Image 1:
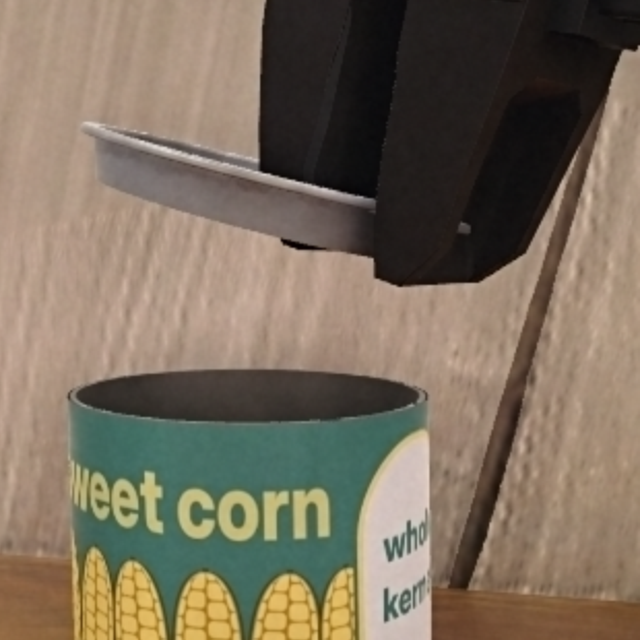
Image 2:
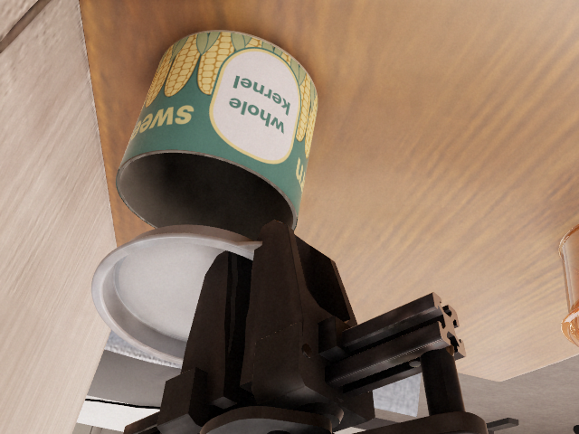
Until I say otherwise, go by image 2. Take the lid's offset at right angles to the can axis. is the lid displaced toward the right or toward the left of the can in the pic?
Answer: toward the right
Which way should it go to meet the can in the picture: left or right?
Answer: Left
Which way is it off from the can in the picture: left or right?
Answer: Right
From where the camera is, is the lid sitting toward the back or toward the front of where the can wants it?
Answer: front
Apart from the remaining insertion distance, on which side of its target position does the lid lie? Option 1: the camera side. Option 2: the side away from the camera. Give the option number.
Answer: 1
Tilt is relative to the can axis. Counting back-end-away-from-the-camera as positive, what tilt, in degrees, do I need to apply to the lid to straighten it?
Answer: 17 degrees
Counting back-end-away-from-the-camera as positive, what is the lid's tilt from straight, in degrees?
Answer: -17 degrees
